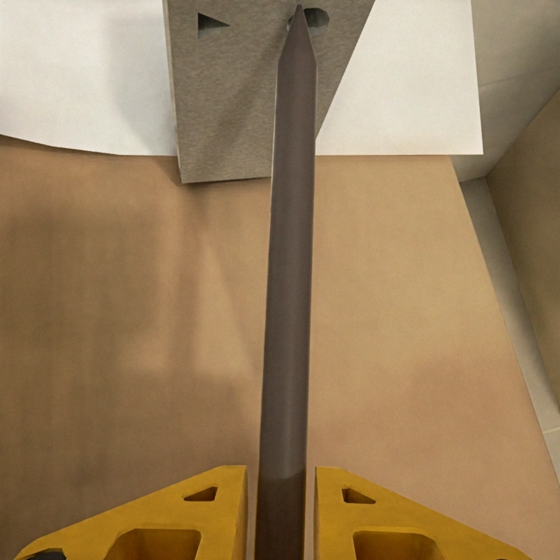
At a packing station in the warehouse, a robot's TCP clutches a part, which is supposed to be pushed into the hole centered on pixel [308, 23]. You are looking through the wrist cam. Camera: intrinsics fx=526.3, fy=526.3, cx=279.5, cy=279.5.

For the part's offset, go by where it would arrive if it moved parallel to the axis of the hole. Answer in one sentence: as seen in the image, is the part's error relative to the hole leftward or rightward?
Its error is leftward.
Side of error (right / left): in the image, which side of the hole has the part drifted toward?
Left
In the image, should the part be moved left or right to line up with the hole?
Right
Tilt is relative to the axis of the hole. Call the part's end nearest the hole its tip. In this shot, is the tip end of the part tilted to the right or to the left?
It's tilted to the right.
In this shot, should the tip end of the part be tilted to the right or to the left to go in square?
It should be tilted to the left.
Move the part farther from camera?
Yes
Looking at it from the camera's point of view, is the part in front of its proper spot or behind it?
front
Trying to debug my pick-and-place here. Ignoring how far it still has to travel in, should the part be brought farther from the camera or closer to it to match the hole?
Farther
